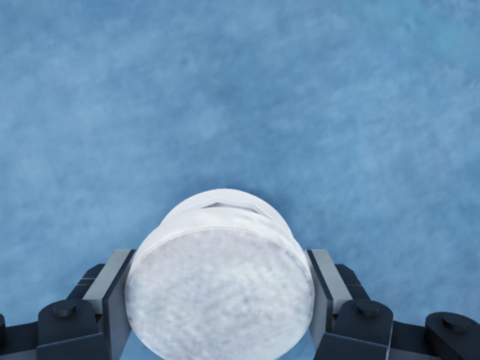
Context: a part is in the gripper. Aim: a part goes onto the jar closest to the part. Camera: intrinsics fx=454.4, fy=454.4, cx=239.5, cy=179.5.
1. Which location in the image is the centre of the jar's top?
(223, 269)

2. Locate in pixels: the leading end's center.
(220, 282)

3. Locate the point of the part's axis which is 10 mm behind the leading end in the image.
(220, 304)

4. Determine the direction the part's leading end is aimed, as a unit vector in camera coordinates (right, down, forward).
[-0.01, -0.45, 0.89]

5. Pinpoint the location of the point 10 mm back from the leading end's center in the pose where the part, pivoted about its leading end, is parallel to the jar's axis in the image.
(220, 293)

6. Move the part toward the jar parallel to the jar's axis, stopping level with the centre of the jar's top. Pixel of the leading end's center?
(221, 269)

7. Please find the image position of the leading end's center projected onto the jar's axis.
(222, 282)

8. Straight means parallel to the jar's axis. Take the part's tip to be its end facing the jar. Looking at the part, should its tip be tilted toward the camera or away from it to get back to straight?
away

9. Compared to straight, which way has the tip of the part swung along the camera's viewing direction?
Toward the camera
